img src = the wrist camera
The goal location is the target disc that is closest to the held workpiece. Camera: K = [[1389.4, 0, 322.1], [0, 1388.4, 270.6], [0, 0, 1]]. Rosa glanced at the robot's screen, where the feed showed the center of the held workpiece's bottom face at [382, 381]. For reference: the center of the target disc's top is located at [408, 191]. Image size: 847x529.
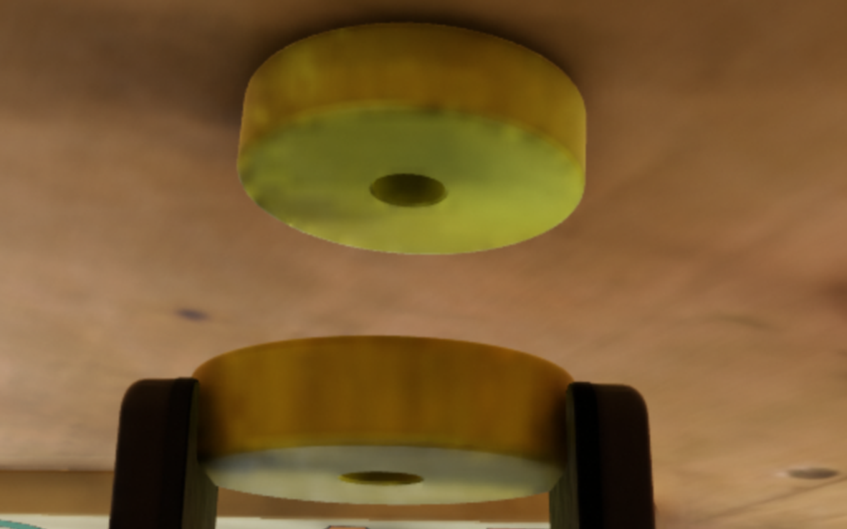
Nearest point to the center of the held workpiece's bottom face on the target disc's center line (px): [395, 392]
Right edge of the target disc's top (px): [583, 202]
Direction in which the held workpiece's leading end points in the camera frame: [0.03, -0.95, 0.30]
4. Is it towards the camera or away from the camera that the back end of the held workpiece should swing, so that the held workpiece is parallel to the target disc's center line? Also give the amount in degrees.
Towards, 4°
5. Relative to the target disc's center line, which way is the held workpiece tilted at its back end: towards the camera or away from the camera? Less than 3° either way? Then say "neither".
Away
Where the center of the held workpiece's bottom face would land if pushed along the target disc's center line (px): [396, 176]
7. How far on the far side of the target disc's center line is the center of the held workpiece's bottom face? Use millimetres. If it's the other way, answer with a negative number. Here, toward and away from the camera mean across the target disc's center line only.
-3.4
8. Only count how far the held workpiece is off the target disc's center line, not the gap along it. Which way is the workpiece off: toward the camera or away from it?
Toward the camera, 3.4 mm.
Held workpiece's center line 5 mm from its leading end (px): [381, 433]
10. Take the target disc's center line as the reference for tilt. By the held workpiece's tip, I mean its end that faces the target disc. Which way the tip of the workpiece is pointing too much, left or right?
It points too much to the left.
